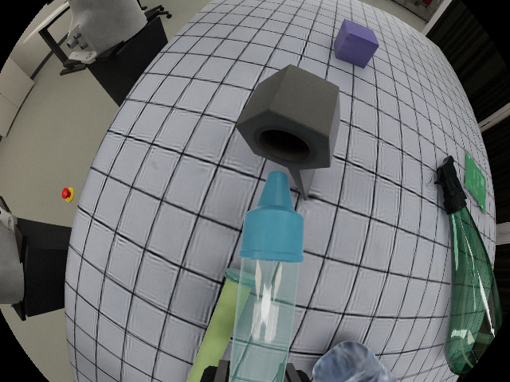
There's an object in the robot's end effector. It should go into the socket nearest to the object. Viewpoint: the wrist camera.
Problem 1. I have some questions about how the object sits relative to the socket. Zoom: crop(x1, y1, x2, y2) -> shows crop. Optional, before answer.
crop(190, 40, 470, 320)
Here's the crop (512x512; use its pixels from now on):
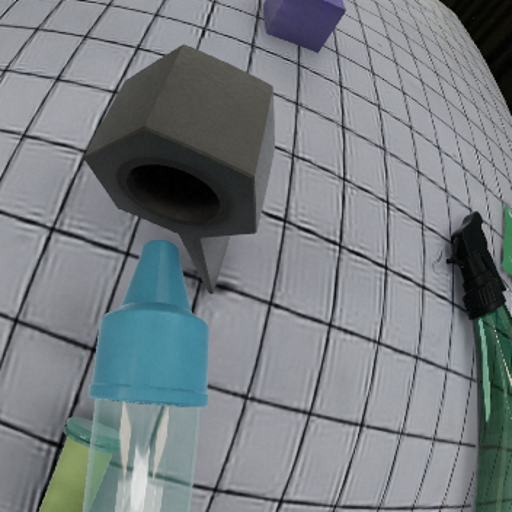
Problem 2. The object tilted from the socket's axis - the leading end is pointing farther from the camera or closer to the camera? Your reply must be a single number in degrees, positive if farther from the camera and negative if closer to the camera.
7
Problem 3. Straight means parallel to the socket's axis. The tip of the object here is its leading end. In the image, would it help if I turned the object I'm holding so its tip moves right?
Yes
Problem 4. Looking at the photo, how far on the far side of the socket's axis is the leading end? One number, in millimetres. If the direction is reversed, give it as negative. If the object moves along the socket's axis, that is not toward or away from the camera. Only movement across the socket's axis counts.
18
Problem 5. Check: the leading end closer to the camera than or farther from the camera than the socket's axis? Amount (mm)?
Farther, 18 mm
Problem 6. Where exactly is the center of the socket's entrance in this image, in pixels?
(172, 195)
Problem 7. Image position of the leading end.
(160, 246)
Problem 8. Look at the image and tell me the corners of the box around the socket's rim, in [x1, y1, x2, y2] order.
[126, 164, 219, 221]
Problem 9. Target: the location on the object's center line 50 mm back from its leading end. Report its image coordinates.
(147, 411)
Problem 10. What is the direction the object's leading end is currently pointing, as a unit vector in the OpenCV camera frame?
[0.11, -0.93, 0.36]
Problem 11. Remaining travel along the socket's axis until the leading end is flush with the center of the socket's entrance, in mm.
9 mm
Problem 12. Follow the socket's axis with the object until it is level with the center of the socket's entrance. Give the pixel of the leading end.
(169, 222)
